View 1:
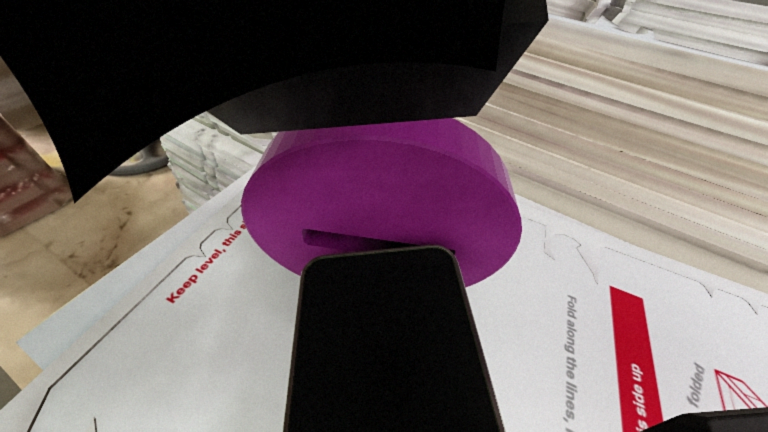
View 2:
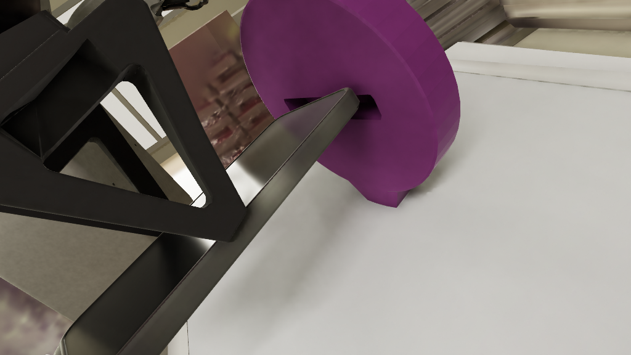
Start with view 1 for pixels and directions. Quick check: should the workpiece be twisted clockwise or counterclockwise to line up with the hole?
clockwise

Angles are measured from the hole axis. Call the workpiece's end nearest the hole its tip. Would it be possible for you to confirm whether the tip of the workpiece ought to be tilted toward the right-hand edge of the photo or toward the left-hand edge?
It ought to be tilted toward the right-hand edge.

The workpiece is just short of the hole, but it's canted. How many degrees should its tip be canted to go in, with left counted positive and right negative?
-9.6°

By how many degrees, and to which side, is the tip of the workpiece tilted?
9.6° to the left

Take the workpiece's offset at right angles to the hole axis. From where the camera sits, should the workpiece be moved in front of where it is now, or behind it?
behind
